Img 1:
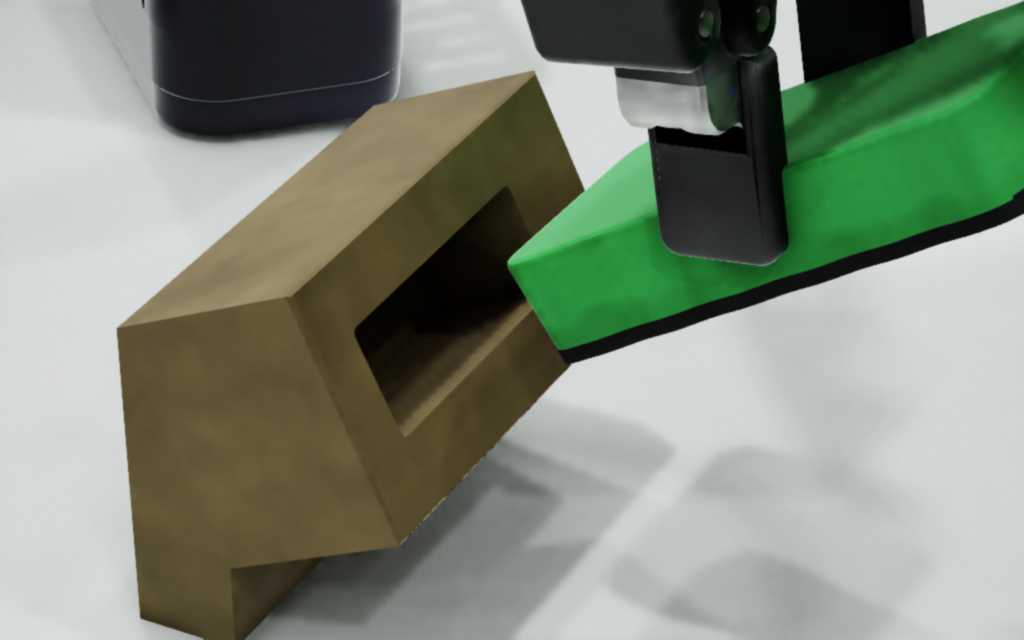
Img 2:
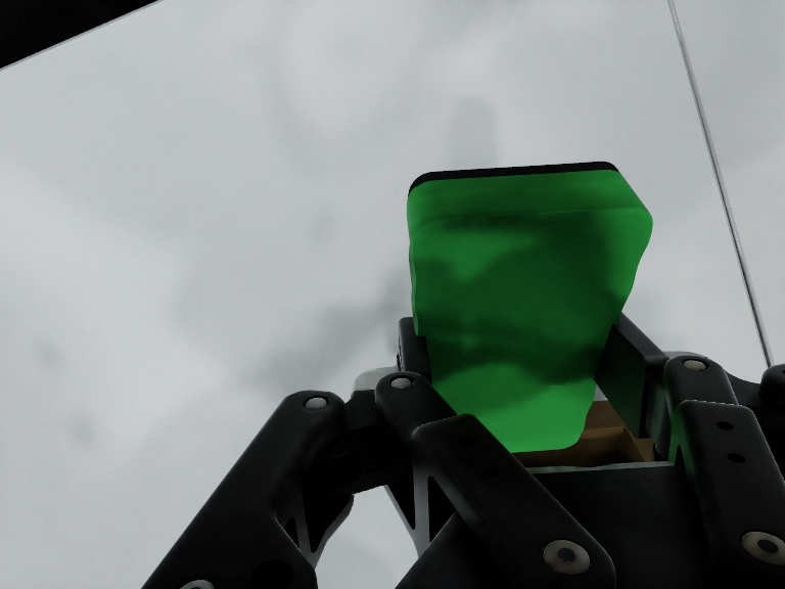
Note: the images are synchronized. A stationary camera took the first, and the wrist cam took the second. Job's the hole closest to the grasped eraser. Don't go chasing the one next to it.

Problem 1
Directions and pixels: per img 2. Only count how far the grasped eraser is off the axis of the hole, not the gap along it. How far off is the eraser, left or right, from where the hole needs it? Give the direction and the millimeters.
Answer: 26 mm left

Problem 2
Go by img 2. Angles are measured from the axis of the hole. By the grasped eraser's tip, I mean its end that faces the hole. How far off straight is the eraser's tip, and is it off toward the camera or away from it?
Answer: 7°, away from the camera

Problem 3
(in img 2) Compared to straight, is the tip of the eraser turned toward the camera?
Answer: No

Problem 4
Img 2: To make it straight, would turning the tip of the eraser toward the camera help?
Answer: Yes

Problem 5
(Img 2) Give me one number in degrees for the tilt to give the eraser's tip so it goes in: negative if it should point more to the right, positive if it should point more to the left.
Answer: -3°

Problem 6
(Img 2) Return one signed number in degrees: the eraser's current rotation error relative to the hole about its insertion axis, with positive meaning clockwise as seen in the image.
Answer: 2

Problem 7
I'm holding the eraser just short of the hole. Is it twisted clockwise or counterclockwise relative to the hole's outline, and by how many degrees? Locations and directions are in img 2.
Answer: Clockwise, 2 degrees.

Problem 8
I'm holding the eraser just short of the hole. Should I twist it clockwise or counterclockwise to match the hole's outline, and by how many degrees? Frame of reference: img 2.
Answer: Counterclockwise, 2 degrees.
